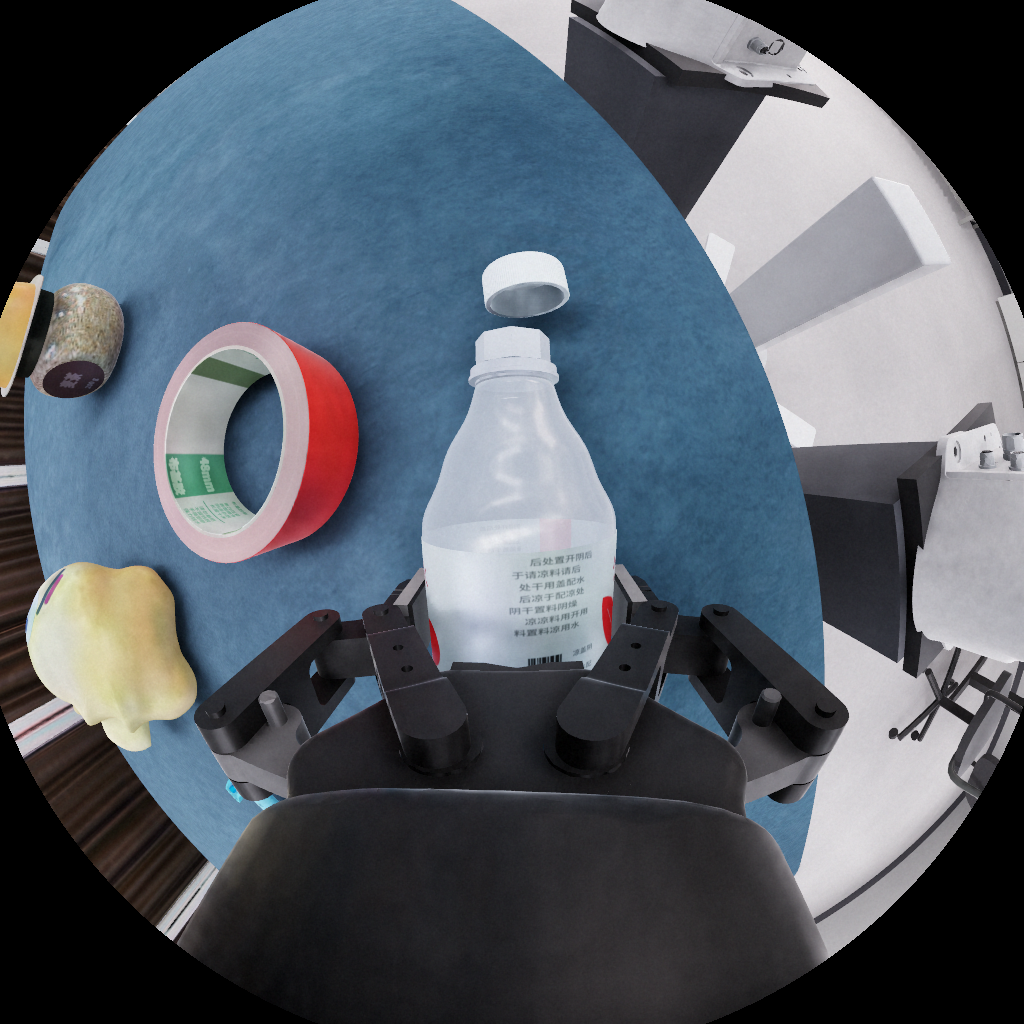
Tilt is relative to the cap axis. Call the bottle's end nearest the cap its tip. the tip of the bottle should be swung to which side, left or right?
left
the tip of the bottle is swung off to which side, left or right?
right
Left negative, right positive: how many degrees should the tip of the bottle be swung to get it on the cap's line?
-6°
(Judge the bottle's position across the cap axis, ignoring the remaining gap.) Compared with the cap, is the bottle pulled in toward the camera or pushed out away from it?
Pulled in
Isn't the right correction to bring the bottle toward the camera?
No
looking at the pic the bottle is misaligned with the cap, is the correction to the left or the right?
to the right
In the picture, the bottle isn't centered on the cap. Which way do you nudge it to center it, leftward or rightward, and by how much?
Rightward, 7.7 mm
